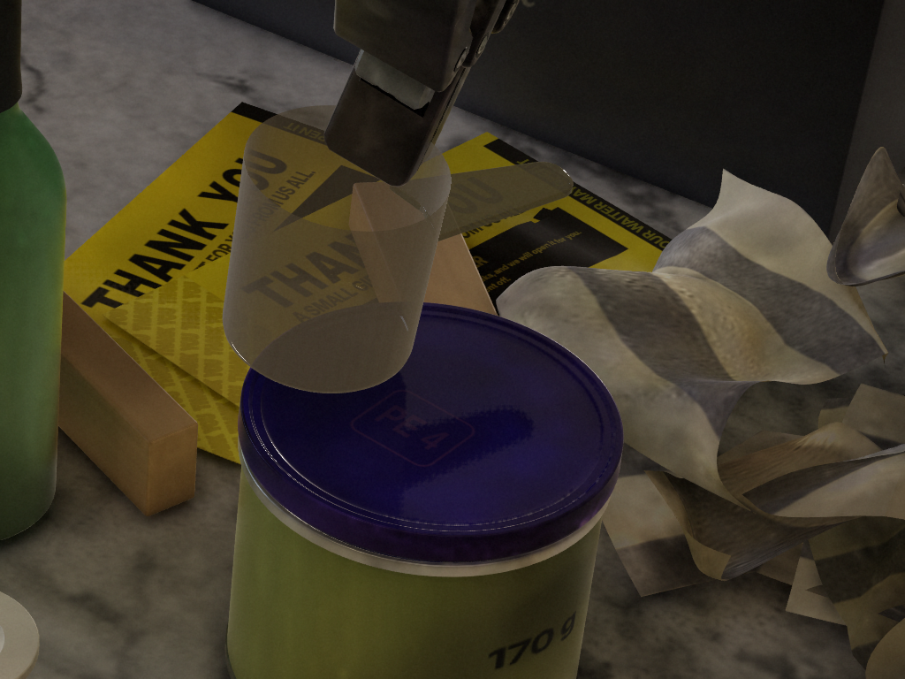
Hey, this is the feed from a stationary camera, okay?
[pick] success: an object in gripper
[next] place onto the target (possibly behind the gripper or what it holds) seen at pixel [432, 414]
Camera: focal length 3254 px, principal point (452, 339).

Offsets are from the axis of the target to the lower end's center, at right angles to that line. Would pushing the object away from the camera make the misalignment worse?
Yes
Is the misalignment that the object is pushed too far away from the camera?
Yes
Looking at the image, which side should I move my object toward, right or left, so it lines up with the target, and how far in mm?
Right, 28.1 mm
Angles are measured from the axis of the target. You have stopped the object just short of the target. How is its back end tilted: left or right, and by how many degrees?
Right, 3°
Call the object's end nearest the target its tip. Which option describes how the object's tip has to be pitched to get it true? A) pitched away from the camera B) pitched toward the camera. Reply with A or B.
B
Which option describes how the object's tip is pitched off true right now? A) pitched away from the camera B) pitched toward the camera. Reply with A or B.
A
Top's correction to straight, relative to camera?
3° away from the camera.
